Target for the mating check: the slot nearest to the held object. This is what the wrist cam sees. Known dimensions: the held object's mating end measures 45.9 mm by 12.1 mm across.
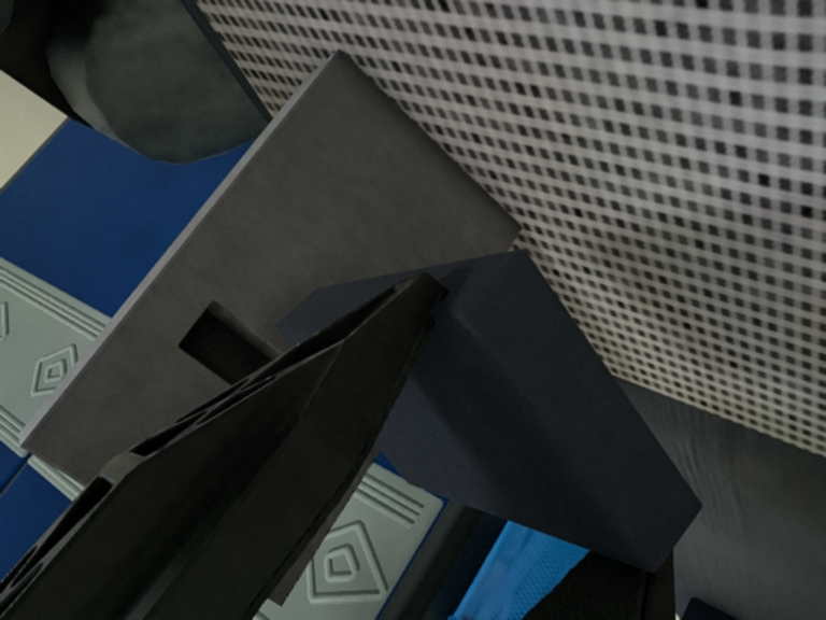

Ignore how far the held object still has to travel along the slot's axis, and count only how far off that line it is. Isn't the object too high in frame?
Yes
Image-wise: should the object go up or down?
Down
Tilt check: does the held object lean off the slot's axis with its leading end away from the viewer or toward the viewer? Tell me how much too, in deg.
0°
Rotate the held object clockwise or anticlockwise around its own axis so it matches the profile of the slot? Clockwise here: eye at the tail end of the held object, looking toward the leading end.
anticlockwise
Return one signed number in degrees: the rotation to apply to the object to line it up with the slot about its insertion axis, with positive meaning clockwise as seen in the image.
-12
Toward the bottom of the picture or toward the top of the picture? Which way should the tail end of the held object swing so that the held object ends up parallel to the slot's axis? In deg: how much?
0°
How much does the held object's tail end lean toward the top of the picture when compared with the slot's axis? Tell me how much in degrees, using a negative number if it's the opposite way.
0
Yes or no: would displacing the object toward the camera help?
Yes
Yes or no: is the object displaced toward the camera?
No
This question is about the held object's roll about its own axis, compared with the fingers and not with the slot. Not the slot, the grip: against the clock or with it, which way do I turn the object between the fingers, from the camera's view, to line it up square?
against
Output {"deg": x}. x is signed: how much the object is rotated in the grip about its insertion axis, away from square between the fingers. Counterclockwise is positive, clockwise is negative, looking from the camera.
{"deg": -6}
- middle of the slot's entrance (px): (276, 382)
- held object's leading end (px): (363, 388)
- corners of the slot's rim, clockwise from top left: (213, 299), (365, 415), (335, 460), (177, 346)
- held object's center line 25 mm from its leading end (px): (418, 397)
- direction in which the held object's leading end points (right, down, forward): [-0.45, 0.02, 0.89]
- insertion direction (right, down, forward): [-0.46, 0.03, 0.89]
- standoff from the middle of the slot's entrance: 26.9 mm
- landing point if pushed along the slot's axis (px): (318, 381)
